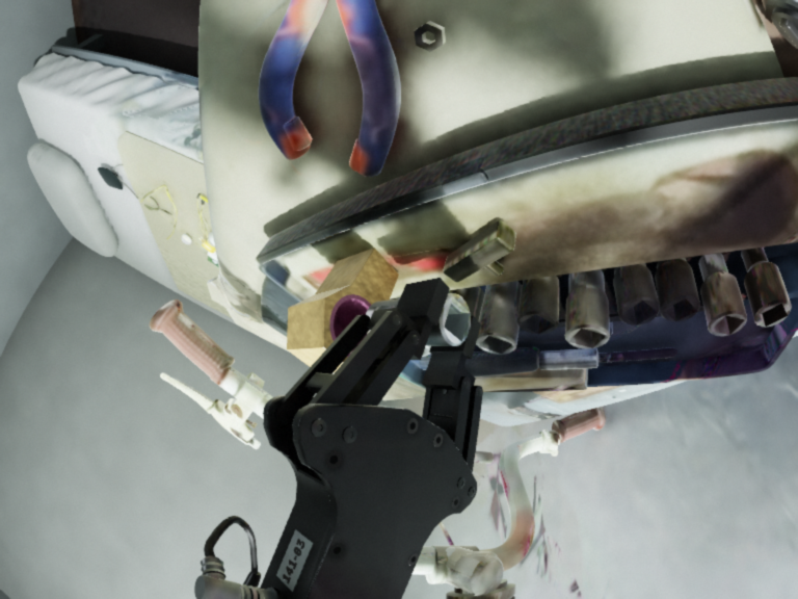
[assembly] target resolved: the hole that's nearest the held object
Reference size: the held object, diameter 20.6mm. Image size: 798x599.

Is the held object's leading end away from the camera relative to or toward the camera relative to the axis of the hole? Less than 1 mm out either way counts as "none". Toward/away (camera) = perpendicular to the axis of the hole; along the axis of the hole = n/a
away
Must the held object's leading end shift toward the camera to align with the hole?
yes
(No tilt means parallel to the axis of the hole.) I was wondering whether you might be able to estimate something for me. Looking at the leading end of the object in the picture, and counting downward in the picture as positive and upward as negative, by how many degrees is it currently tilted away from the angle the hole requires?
-4°
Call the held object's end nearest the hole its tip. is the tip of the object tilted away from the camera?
yes
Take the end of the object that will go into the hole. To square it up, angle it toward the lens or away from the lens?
Toward the lens
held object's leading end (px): (380, 322)
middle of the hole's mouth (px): (356, 326)
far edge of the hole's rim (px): (375, 324)
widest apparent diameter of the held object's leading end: 43 px
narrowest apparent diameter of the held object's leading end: 32 px
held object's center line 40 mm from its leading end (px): (447, 320)
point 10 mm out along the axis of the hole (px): (370, 324)
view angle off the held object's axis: 42°
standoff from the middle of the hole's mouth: 7 mm
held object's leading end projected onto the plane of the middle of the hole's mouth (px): (369, 324)
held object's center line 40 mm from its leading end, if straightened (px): (450, 312)
